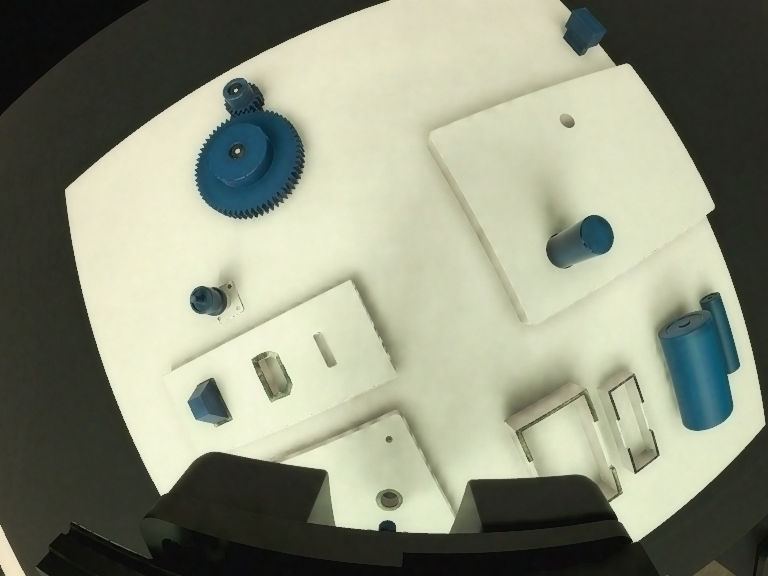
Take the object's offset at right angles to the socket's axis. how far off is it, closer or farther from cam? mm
farther, 7.6 mm
